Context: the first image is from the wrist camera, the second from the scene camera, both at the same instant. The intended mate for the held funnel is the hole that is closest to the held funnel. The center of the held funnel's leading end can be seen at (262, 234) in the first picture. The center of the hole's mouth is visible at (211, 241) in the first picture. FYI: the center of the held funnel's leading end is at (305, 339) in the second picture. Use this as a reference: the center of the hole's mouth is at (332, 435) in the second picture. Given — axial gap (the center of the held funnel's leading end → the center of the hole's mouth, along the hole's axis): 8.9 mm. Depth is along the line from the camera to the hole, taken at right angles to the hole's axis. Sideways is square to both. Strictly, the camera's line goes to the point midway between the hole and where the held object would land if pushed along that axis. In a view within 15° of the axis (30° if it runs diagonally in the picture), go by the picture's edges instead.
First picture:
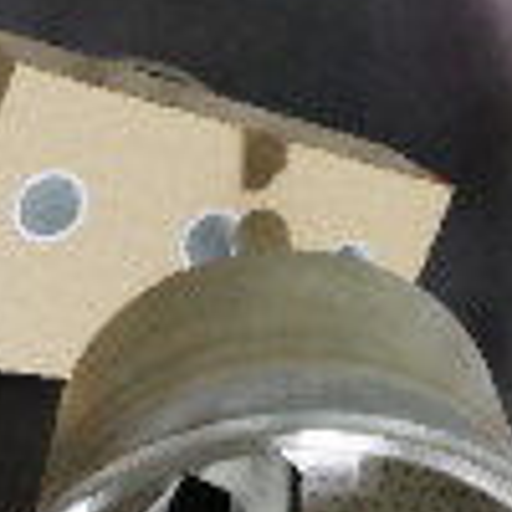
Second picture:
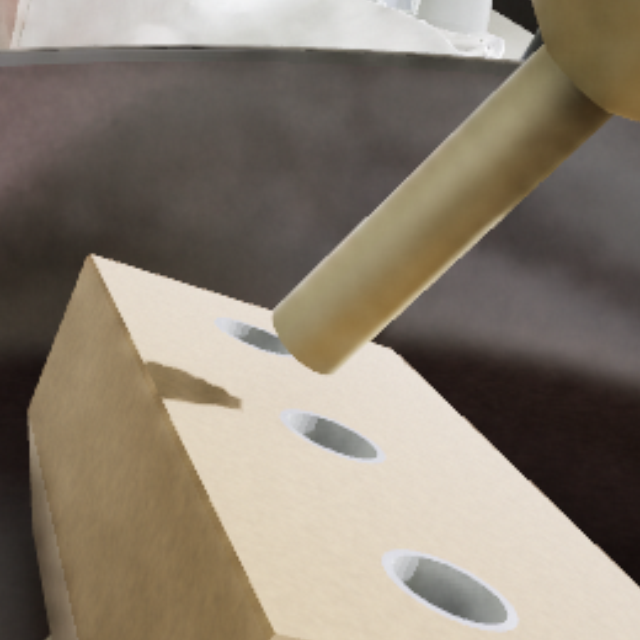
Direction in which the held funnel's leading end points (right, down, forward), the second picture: [-0.64, 0.66, 0.39]
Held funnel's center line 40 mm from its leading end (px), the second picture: (561, 95)
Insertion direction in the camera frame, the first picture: [-0.50, -0.24, 0.83]
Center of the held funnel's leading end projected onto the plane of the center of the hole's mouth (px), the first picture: (239, 214)
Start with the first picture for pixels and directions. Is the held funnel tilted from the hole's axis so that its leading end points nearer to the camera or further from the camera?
Further
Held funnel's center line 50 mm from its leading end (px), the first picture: (276, 412)
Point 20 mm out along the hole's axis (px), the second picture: (399, 274)
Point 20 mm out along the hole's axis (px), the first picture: (264, 289)
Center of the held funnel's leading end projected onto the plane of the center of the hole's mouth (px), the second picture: (277, 410)
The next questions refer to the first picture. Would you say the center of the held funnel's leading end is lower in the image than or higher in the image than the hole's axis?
Higher
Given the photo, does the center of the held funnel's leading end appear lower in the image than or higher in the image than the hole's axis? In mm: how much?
Higher, 7 mm
